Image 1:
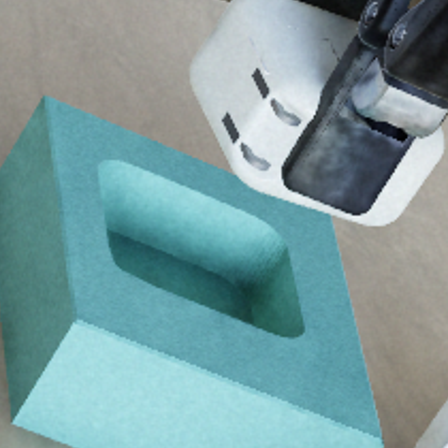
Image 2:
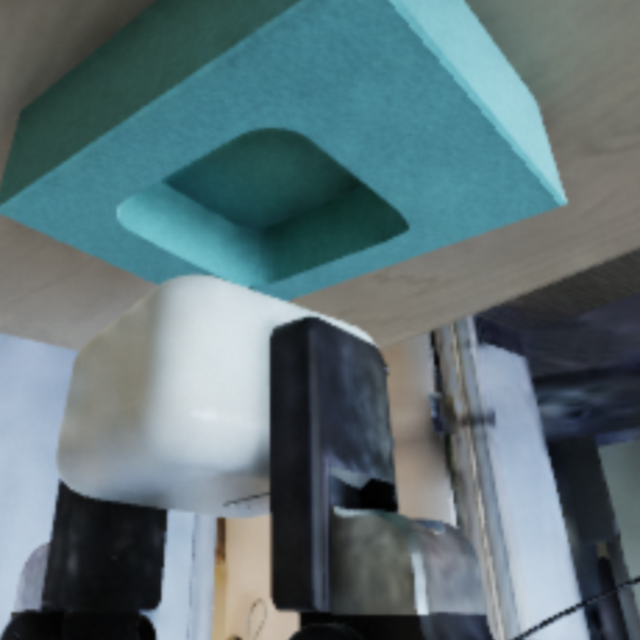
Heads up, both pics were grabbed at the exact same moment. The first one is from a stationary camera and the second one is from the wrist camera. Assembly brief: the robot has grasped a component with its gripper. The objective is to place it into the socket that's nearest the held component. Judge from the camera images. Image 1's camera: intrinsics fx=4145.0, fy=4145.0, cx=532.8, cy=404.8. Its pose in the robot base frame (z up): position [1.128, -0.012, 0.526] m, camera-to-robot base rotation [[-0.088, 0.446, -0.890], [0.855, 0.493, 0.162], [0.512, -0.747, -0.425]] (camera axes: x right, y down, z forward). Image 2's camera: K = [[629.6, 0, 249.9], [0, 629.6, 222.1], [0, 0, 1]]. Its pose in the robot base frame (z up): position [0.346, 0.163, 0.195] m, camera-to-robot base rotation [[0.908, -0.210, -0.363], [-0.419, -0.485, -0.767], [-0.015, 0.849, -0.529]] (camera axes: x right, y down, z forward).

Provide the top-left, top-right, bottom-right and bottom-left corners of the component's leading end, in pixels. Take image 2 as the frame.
[83, 340], [186, 257], [376, 326], [249, 385]
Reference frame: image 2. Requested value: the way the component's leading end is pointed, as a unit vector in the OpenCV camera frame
[0.03, -0.83, 0.56]
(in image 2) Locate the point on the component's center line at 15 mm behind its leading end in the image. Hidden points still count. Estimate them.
[219, 412]
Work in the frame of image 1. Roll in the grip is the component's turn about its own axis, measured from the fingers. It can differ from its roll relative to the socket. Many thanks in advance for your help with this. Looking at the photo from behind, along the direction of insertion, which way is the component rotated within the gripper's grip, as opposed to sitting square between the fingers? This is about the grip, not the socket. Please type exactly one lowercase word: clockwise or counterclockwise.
counterclockwise
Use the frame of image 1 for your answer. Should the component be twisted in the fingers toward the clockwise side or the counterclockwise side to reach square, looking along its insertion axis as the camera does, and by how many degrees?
the clockwise side, 14 degrees
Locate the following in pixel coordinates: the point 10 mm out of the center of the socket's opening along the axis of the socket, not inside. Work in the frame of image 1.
[222, 213]
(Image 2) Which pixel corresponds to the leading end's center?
[224, 334]
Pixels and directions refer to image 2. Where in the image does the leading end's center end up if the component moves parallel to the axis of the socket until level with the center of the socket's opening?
[228, 215]
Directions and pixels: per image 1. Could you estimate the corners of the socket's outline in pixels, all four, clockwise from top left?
[94, 149], [283, 227], [309, 348], [112, 269]
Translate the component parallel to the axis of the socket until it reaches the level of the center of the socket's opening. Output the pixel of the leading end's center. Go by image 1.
[224, 249]
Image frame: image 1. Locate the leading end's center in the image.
[282, 157]
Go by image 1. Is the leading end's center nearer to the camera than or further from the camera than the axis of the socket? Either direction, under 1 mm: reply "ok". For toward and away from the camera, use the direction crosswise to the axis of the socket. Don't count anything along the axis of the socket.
Further
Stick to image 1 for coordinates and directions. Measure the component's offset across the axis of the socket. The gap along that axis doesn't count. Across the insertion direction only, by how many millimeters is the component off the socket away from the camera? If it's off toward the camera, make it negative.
+5.6 mm
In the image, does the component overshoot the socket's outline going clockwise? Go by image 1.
No.
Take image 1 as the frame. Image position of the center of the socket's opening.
[200, 247]
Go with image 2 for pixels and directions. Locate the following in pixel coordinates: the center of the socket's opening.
[261, 222]
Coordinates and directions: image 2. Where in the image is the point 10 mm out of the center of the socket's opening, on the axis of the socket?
[260, 263]
